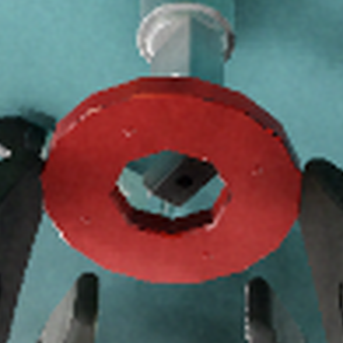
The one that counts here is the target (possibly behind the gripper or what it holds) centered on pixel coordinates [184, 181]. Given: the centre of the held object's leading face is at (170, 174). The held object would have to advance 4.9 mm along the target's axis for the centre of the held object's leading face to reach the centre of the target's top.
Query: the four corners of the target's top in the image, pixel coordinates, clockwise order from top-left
(145, 192), (189, 151), (224, 171), (179, 210)

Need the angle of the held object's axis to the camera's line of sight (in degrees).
45°

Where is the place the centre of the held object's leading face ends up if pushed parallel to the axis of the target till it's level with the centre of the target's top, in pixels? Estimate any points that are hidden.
(171, 152)

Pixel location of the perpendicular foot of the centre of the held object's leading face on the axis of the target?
(184, 203)

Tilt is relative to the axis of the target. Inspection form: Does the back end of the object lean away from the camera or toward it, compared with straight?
The back end leans 3° toward the camera.

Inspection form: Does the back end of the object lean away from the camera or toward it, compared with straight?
The back end leans 3° toward the camera.

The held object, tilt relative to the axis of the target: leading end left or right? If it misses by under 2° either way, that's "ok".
ok

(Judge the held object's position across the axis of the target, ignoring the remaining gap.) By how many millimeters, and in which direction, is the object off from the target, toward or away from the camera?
7.2 mm toward the camera

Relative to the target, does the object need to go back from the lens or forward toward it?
Back from the lens, 7.2 mm.
